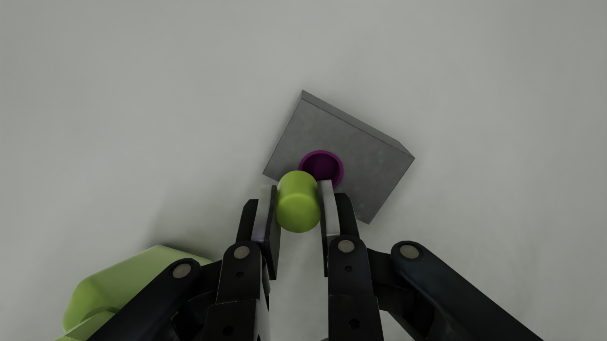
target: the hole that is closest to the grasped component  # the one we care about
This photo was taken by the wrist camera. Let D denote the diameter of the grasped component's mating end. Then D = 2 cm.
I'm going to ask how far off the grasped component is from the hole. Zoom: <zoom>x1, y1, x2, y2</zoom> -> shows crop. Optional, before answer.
<zoom>210, 110, 350, 250</zoom>
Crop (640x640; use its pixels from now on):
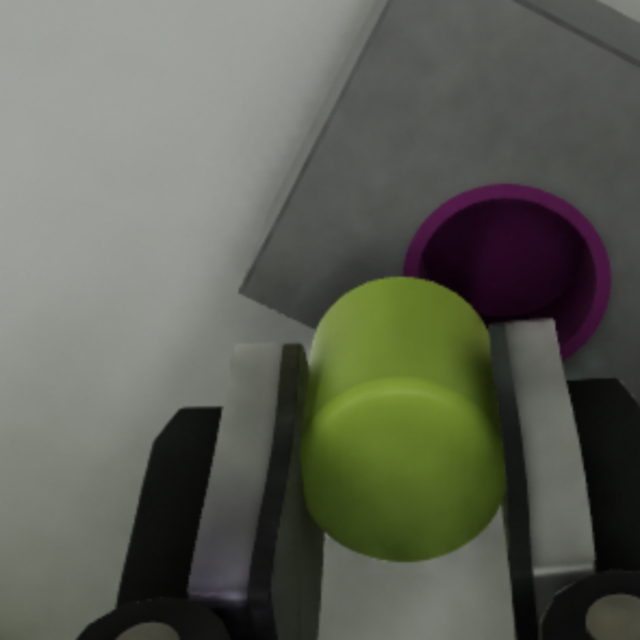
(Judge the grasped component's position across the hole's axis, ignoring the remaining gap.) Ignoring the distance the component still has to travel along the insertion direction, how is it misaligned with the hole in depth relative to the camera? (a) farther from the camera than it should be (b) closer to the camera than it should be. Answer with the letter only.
a
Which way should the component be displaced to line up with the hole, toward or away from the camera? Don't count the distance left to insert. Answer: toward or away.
toward
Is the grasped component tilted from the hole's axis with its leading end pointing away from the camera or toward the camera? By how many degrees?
toward, 1.0°
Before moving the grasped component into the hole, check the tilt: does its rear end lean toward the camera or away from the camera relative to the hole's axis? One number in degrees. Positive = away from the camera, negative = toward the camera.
+1.0
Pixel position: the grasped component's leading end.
(402, 359)
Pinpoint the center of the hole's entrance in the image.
(506, 282)
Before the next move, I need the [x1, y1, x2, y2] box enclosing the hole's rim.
[417, 198, 596, 363]
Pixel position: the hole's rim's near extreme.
(506, 197)
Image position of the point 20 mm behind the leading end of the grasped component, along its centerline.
(396, 453)
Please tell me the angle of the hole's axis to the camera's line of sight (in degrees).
21.9°
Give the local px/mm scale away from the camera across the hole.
7.7
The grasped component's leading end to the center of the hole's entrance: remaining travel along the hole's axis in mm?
20 mm
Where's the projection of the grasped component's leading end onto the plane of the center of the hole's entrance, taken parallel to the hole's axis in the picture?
(407, 289)
